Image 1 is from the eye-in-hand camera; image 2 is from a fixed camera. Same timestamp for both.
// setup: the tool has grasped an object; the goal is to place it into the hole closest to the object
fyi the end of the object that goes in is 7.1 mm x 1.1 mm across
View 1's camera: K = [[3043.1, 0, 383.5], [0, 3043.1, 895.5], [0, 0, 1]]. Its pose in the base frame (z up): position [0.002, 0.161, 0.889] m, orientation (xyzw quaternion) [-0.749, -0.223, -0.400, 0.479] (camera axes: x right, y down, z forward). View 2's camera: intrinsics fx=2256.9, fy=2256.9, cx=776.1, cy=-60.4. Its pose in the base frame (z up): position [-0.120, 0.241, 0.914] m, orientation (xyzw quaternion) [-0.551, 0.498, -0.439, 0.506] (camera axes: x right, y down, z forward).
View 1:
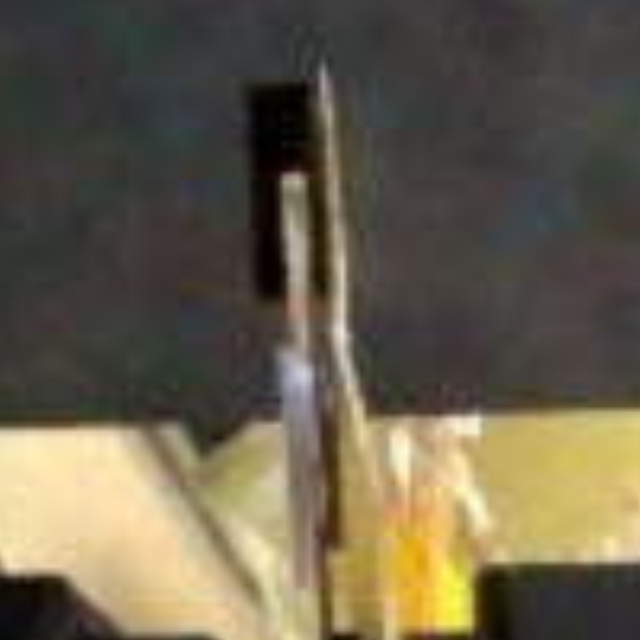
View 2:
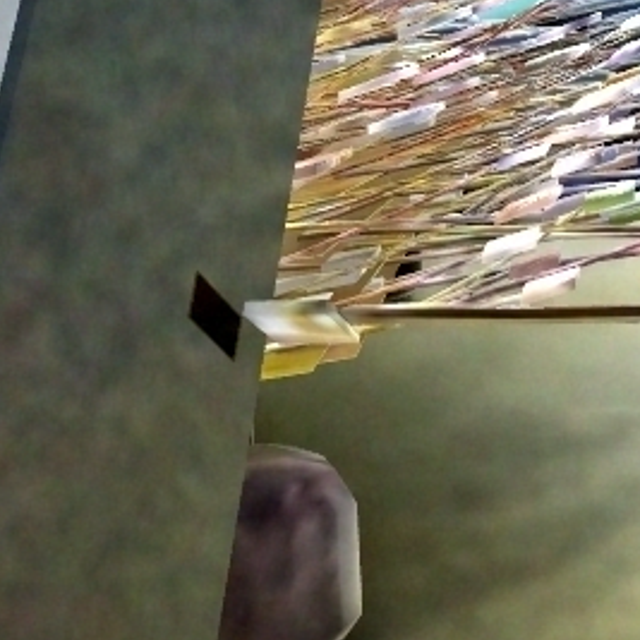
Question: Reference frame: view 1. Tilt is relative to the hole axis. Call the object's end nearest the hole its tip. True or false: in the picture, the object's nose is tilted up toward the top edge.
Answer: False

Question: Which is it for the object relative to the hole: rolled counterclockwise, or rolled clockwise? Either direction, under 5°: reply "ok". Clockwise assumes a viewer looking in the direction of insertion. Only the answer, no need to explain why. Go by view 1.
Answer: ok

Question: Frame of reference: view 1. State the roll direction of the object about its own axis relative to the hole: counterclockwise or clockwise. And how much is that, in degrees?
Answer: 2° counterclockwise

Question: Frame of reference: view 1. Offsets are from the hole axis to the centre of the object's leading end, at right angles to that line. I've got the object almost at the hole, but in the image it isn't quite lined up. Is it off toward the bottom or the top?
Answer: bottom

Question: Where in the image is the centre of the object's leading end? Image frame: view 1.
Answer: (297, 251)

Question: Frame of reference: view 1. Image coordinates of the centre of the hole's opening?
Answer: (289, 194)

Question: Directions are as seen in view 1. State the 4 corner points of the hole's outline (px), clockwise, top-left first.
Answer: (250, 93), (320, 91), (326, 293), (257, 295)

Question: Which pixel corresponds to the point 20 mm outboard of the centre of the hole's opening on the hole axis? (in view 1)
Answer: (299, 313)

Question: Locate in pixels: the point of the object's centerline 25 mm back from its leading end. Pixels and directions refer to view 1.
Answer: (307, 369)

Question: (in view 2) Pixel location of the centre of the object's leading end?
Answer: (261, 323)

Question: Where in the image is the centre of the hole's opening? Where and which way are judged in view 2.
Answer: (216, 317)

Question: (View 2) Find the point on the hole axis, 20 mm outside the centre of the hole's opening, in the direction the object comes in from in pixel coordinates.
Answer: (491, 320)

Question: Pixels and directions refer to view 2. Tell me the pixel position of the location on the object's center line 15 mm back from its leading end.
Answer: (461, 321)

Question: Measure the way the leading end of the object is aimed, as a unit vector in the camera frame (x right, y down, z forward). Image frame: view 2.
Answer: [-0.98, 0.04, 0.19]

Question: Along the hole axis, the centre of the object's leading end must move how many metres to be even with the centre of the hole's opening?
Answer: 0.003 m

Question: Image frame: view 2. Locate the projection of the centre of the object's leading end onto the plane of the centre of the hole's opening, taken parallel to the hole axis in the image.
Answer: (225, 322)

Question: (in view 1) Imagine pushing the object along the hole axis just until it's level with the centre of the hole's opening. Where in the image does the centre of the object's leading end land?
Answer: (296, 237)

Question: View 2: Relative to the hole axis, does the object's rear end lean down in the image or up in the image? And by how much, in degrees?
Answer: 1° up

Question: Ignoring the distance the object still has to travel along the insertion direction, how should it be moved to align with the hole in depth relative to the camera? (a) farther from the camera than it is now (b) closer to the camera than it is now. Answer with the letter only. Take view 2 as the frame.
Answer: b

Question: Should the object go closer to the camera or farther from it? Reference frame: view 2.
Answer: Closer
